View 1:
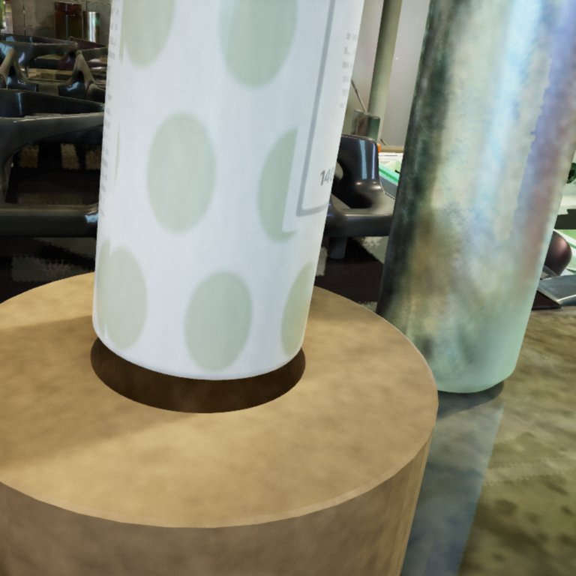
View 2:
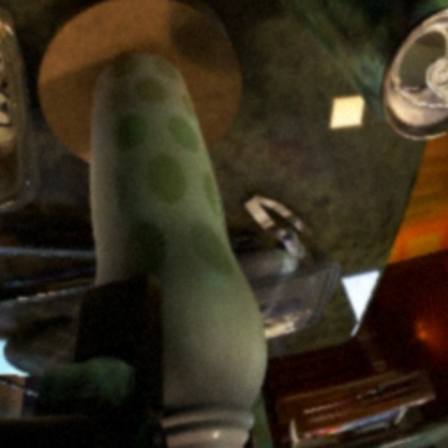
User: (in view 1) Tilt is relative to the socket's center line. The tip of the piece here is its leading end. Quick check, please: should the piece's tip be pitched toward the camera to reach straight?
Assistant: No
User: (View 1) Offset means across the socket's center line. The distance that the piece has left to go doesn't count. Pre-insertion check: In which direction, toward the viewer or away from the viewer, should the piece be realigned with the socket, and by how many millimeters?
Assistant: Toward the viewer, 3.1 mm
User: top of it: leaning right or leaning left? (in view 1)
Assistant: right
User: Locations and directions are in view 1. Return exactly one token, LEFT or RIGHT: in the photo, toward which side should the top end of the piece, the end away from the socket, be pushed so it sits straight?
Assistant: LEFT
